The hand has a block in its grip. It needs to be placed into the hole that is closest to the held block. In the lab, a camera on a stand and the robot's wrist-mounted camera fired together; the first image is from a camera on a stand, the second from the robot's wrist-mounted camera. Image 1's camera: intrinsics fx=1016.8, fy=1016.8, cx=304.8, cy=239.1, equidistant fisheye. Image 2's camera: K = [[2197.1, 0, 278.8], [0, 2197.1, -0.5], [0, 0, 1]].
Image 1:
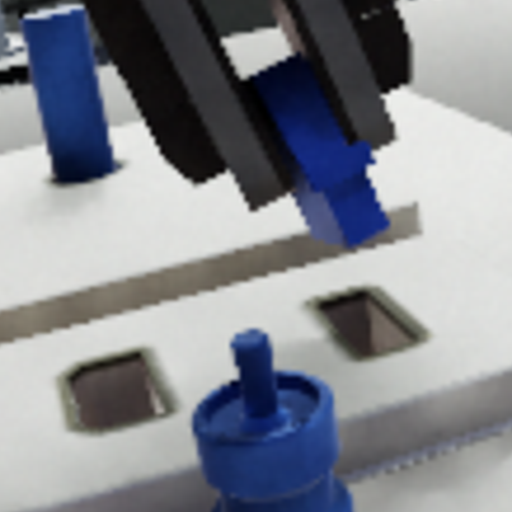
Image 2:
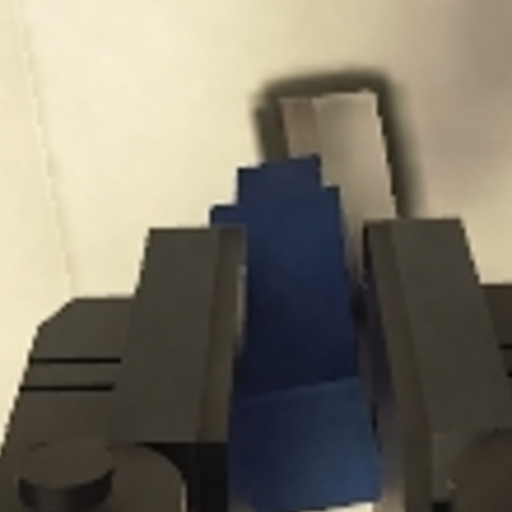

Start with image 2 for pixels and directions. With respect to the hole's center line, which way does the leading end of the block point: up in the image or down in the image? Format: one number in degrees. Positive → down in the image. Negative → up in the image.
-11.1
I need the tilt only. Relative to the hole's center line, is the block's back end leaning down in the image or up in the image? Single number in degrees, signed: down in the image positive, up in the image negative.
11.1
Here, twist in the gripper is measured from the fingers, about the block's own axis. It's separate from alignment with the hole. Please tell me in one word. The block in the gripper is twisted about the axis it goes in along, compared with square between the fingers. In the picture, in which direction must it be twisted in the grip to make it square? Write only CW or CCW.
CW
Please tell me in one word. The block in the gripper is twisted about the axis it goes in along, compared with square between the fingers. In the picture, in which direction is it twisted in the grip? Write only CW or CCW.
CCW
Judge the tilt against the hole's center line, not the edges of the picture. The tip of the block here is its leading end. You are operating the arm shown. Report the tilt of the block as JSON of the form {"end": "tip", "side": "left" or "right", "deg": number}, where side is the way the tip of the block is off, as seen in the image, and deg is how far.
{"end": "tip", "side": "left", "deg": 15.5}
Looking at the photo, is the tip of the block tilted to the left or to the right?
To the left.
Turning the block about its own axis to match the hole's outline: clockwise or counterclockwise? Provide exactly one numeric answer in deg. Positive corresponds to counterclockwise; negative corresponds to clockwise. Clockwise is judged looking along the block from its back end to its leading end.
-1.9
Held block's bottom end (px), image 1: [351, 233]
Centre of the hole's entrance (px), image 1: [363, 320]
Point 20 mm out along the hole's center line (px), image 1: [344, 189]
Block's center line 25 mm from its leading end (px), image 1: [273, 70]
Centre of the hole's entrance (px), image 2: [345, 215]
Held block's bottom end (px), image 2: [303, 263]
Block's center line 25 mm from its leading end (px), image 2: [308, 441]
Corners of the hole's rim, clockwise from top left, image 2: [276, 103], [377, 92], [414, 326], [314, 334]
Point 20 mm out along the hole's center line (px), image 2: [279, 284]
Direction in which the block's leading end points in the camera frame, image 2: [0.00, -0.35, 0.94]
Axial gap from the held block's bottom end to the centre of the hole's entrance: 13.3 mm
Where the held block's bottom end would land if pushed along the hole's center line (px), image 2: [345, 218]
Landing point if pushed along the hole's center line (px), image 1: [363, 319]
